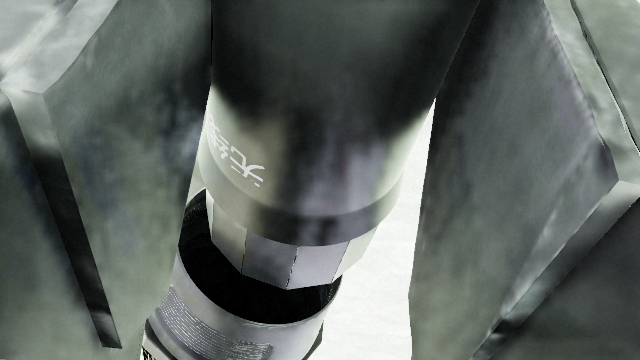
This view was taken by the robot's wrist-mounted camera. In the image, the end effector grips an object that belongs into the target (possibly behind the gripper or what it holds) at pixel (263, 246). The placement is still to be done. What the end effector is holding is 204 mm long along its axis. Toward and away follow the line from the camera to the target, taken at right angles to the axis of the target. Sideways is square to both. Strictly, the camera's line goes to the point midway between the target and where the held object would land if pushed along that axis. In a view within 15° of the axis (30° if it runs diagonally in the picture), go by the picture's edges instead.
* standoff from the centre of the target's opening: 9.9 mm
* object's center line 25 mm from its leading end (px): [306, 143]
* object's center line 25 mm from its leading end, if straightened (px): [334, 138]
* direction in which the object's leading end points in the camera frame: [-0.16, 0.58, 0.80]
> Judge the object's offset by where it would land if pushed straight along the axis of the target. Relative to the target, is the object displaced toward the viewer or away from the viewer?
Away from the viewer
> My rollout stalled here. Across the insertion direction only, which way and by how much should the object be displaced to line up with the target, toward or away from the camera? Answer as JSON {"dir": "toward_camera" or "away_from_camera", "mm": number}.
{"dir": "toward_camera", "mm": 4.1}
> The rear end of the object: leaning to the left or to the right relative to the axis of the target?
left
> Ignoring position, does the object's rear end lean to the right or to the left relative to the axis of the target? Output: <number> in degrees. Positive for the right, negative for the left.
-10
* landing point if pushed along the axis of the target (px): [276, 237]
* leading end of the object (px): [290, 213]
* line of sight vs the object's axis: 33 deg
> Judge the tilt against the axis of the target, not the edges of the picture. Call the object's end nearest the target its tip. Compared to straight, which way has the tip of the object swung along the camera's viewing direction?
Away from the camera
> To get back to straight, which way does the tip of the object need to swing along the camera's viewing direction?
Toward the camera
